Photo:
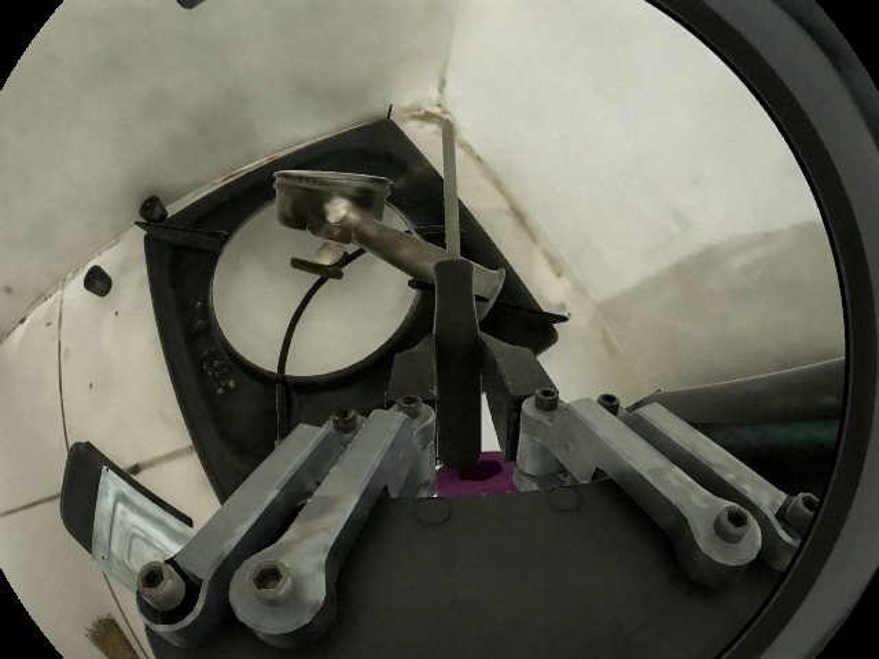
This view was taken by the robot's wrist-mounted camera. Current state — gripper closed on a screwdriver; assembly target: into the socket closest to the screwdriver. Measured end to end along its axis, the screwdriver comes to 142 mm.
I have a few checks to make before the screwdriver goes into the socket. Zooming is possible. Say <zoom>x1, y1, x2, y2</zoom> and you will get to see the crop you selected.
<zoom>340, 300, 570, 530</zoom>
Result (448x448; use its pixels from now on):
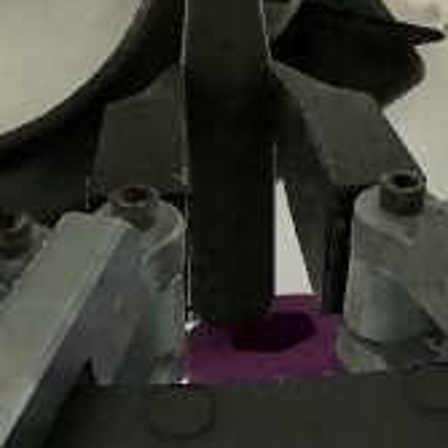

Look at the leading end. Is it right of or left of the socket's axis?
Left

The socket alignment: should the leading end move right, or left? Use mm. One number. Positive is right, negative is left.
7.8

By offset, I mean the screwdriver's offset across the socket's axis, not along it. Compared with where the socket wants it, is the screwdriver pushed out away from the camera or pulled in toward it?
Pushed out

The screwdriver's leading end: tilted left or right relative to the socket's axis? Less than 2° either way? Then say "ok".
Left

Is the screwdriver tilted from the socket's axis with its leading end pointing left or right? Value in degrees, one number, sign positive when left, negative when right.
8
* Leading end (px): [231, 318]
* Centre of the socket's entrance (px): [272, 331]
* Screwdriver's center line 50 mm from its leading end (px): [226, 79]
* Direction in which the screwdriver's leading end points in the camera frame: [0.03, 1.00, 0.06]
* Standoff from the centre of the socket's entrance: 2.9 mm
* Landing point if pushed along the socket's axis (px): [233, 330]
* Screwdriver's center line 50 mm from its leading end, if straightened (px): [190, 83]
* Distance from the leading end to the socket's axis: 8.6 mm
